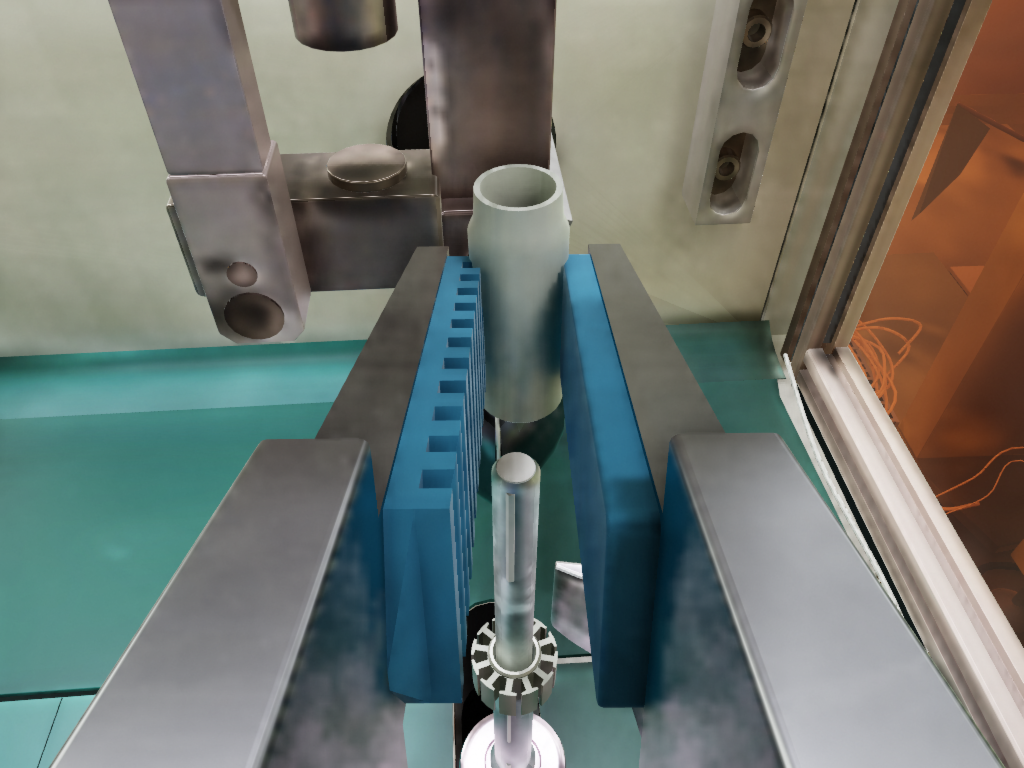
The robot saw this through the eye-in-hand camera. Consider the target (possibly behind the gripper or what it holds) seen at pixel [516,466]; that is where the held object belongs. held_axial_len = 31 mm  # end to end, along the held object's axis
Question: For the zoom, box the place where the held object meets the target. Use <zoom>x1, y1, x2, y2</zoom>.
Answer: <zoom>180, 120, 650, 590</zoom>
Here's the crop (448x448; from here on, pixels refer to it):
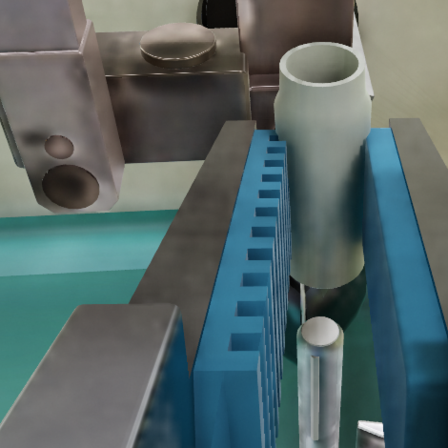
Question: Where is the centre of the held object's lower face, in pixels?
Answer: (324, 261)
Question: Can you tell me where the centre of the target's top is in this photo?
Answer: (320, 330)
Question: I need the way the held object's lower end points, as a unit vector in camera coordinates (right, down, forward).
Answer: [0.02, 0.71, 0.71]
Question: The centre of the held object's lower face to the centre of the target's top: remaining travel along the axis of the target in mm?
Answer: 17.7 mm
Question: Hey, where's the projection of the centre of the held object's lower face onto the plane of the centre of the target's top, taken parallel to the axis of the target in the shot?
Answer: (323, 341)
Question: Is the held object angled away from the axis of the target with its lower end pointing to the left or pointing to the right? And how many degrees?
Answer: right, 1 degree
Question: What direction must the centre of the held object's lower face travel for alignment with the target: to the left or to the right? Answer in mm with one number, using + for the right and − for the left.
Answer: -0.5
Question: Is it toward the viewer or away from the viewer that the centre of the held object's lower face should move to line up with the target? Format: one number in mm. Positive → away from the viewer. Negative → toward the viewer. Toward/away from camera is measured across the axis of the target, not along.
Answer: +2.2
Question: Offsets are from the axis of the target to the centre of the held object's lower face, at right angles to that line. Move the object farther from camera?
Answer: Yes
